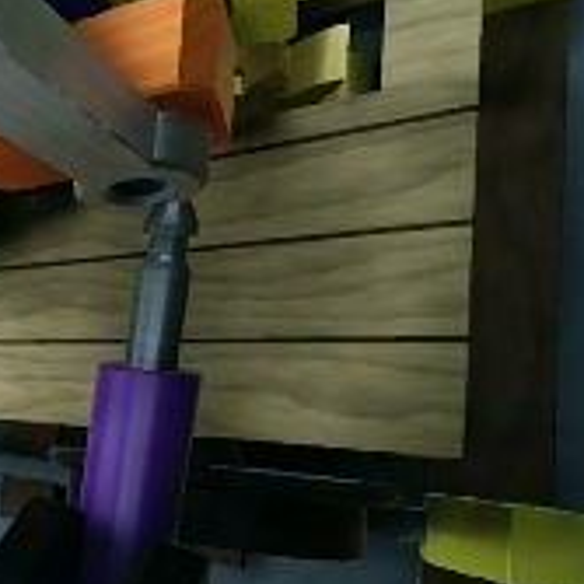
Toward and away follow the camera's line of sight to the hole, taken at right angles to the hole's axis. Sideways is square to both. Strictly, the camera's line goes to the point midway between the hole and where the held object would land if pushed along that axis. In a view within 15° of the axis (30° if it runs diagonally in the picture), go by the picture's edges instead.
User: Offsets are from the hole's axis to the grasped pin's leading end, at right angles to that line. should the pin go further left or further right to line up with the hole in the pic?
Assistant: further left
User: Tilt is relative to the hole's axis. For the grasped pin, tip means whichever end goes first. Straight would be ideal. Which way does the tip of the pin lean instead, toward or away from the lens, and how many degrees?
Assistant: Toward the lens, 12°
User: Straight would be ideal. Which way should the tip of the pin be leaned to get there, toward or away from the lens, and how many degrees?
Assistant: Away from the lens, 12°
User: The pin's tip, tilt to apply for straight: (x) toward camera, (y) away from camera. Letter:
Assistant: y
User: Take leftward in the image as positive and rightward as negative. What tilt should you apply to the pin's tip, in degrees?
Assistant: 4°
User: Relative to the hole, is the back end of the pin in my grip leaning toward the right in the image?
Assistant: No
